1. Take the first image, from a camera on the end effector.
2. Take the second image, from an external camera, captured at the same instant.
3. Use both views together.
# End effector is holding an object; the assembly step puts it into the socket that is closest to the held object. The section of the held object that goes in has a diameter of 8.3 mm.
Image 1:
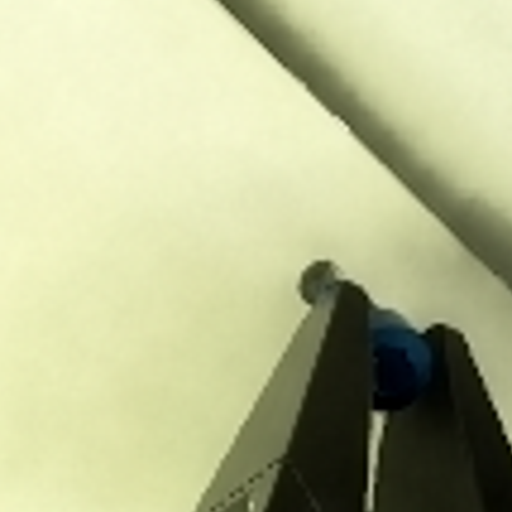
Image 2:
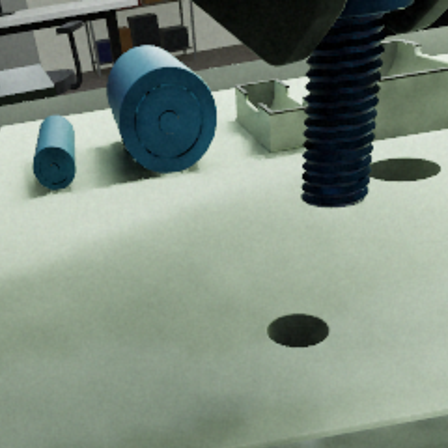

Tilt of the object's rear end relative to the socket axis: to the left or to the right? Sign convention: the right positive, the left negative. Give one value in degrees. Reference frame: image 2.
1
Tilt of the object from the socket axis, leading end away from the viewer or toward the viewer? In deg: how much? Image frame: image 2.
Toward, 1 degree
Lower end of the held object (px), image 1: (340, 303)
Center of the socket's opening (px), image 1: (324, 285)
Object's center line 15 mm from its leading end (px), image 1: (364, 336)
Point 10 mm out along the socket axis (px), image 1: (337, 303)
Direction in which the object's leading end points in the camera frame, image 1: [-0.26, -0.38, 0.89]
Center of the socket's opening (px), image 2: (297, 329)
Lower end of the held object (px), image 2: (334, 197)
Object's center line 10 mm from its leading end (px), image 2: (340, 113)
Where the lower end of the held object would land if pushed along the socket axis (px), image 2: (326, 329)
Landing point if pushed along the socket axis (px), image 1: (313, 265)
